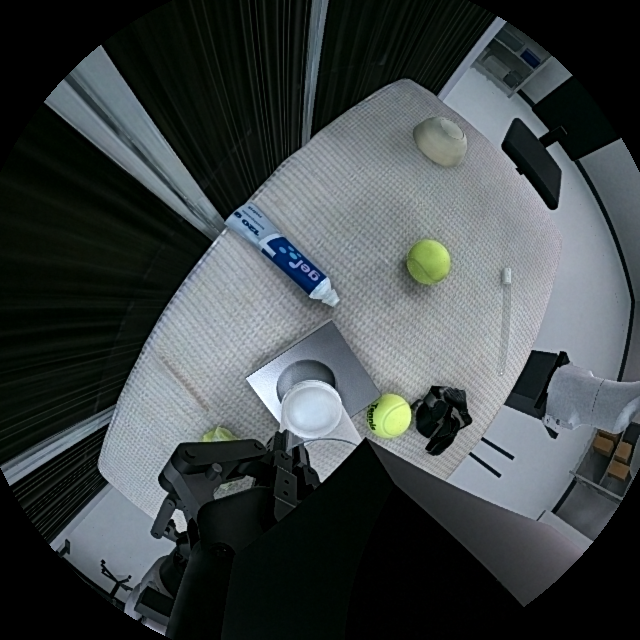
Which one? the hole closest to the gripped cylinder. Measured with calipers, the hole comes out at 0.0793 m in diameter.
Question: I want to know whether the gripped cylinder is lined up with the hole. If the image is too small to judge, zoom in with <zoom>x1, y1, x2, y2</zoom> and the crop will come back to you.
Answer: <zoom>230, 340, 430, 540</zoom>
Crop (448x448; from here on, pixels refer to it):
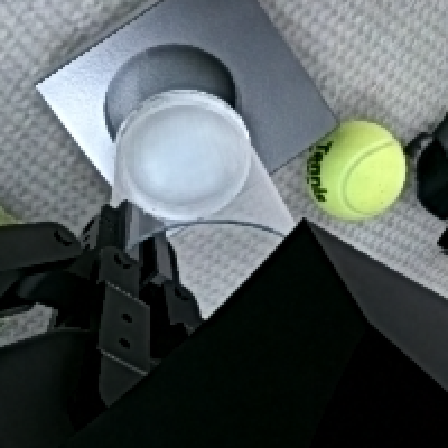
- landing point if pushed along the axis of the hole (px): (181, 148)
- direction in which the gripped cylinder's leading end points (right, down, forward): [-0.10, -0.04, 0.99]

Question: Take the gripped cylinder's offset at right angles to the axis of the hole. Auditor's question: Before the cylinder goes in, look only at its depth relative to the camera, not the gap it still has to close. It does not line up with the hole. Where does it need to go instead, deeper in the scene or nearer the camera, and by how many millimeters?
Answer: Nearer the camera, 23.1 mm

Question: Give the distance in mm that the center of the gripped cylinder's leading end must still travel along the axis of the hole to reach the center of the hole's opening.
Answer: Can't tell exactly at this size: about 0 to 32 mm. A closer look would help.

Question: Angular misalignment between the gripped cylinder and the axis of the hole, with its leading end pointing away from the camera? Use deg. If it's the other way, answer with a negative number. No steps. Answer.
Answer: -1
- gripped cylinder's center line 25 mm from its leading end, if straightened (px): (185, 171)
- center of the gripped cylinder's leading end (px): (182, 153)
